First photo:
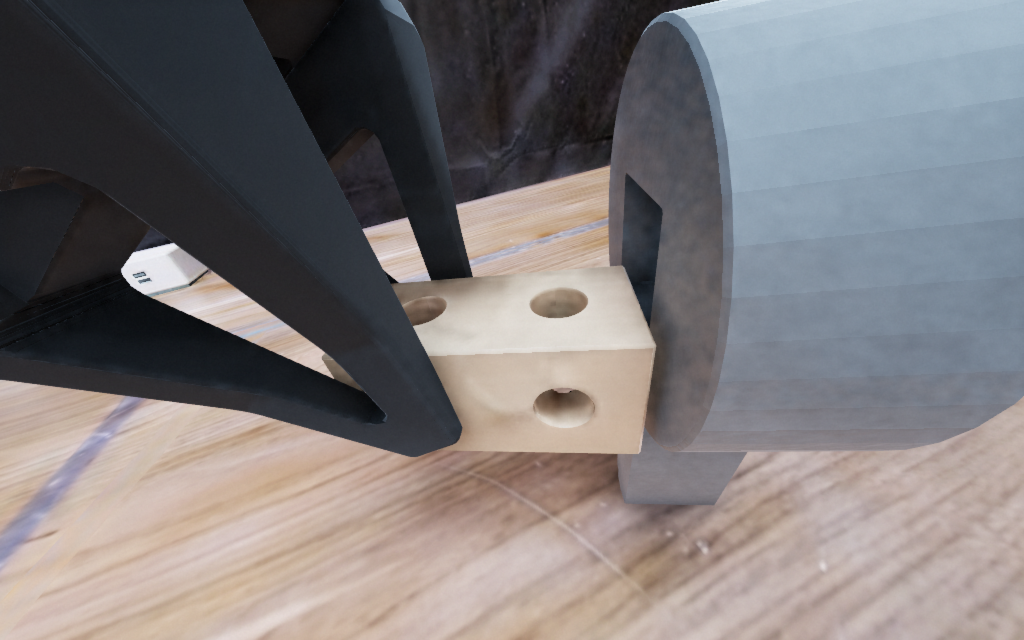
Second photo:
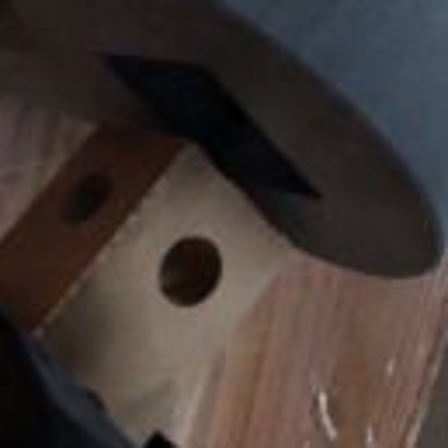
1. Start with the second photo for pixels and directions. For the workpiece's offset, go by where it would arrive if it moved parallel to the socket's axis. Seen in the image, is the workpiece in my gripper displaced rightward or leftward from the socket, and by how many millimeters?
Rightward, 4.6 mm
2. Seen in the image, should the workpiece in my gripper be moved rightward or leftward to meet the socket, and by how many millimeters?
Leftward, 4.6 mm
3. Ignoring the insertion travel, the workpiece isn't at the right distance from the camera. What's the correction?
Bring it closer to the camera.
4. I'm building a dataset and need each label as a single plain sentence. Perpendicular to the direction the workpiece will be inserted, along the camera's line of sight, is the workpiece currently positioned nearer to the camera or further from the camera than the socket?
It is positioned further from the camera.
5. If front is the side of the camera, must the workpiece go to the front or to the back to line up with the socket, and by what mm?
To the front, 21.6 mm.
